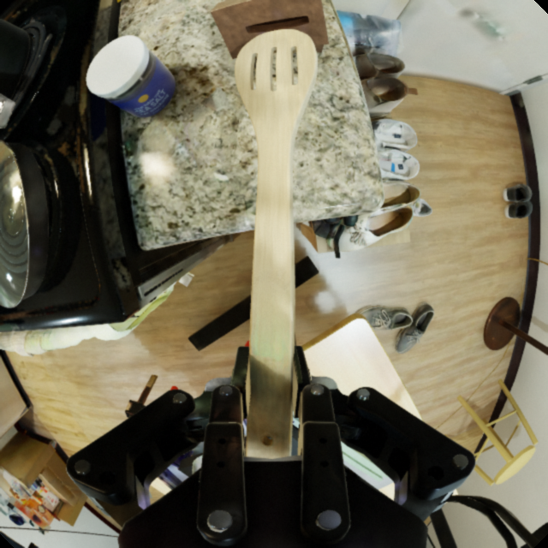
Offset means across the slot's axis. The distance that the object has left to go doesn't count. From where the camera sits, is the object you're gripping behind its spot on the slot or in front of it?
In front
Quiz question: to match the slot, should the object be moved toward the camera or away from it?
Away from it
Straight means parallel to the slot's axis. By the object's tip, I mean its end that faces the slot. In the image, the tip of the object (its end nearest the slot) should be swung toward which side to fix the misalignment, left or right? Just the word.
right
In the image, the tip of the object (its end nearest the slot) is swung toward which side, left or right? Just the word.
left
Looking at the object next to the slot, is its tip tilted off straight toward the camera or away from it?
Its tip is tilted off toward the camera.
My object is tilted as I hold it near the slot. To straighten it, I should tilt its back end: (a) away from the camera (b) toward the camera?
b
